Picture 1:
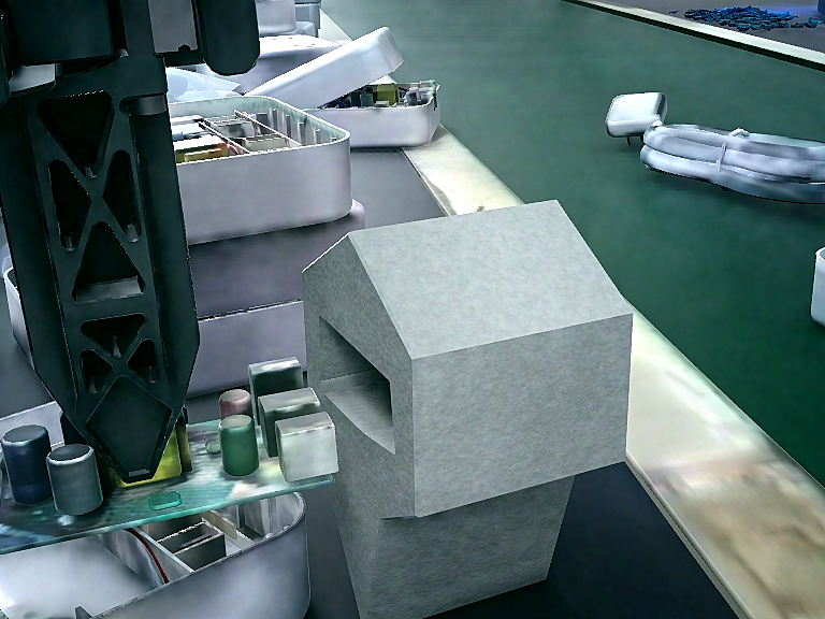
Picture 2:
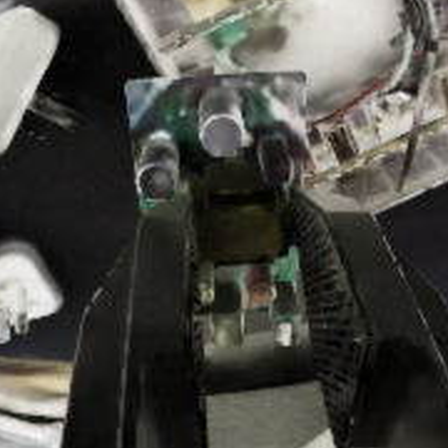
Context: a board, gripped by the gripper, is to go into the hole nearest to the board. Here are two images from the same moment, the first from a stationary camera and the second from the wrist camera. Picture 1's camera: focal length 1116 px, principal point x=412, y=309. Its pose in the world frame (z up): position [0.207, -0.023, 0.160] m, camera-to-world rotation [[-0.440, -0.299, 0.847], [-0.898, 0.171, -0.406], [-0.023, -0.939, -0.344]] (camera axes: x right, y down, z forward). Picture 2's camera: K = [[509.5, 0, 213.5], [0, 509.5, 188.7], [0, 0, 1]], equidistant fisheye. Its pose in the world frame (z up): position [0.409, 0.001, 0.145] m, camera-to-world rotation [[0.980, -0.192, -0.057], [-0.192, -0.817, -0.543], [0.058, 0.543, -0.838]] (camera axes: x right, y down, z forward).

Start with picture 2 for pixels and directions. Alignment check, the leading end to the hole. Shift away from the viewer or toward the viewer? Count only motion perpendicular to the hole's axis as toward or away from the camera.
toward
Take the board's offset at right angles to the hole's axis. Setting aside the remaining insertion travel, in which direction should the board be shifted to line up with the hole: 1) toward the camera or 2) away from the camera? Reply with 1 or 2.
1
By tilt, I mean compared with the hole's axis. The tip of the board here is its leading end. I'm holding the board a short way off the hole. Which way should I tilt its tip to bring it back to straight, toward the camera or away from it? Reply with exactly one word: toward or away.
away
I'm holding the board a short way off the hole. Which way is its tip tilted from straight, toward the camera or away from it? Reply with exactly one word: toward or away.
toward
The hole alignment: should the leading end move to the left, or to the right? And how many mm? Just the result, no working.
right, 3.1 mm
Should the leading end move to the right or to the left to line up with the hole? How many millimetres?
right, 3.1 mm
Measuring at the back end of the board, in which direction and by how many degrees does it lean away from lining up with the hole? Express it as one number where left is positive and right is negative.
-9°
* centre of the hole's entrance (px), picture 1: x=353, y=384
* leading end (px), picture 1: x=318, y=418
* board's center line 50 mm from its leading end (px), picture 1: x=62, y=468
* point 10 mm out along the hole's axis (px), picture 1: x=308, y=394
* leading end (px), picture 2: x=227, y=330
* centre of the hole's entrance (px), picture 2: x=248, y=362
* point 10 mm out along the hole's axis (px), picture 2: x=242, y=338
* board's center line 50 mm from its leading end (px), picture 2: x=220, y=144
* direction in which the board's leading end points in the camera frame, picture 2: [0.04, 0.86, 0.51]
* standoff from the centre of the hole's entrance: 9.4 mm
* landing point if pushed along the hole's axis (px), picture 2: x=233, y=353
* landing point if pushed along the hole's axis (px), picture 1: x=361, y=408
